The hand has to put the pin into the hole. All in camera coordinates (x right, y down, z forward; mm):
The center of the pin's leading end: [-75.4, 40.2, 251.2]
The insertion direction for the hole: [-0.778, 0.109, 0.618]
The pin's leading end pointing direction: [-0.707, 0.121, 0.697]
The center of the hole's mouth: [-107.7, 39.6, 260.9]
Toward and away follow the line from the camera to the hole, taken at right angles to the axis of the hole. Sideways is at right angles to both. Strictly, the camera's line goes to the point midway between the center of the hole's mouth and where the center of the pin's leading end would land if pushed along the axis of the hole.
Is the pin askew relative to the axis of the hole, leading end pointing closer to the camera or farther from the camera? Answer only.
Farther
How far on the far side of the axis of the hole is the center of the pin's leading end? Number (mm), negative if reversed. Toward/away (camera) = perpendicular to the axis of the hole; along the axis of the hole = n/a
12.9
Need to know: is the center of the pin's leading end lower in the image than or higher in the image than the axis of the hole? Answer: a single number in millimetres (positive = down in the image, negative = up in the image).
2.7
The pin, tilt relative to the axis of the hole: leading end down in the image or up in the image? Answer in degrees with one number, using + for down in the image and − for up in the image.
0
